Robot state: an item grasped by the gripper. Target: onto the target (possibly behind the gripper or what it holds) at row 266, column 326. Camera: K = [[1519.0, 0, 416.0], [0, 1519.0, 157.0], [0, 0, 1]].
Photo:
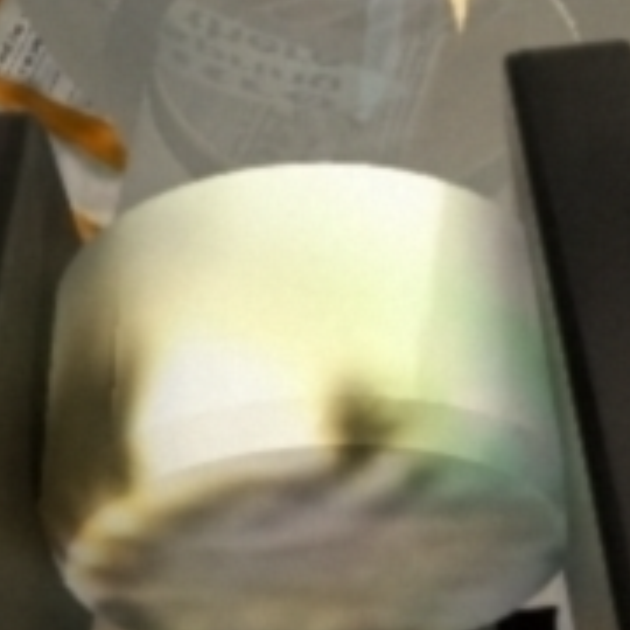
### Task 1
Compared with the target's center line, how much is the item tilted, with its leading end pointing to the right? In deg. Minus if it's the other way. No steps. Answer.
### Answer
-7

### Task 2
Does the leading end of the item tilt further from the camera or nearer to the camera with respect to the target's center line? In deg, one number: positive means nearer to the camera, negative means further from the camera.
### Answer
4

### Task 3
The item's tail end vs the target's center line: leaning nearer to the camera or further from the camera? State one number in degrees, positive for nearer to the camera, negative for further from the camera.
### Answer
-4

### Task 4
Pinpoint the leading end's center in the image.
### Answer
[311, 321]

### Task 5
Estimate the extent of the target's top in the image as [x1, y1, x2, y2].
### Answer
[109, 111, 543, 392]

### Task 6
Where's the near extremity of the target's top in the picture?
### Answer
[344, 112]

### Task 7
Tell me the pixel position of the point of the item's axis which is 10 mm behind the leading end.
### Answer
[317, 490]

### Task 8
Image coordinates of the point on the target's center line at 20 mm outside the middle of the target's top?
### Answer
[291, 597]

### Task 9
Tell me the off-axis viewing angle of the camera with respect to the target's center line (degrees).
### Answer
50 degrees

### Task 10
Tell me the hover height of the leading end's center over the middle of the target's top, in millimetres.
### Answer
3.8 mm

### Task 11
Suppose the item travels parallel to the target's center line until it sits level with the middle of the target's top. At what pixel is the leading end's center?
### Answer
[317, 267]

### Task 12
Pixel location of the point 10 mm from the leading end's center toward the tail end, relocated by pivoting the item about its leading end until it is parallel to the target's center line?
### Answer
[292, 481]
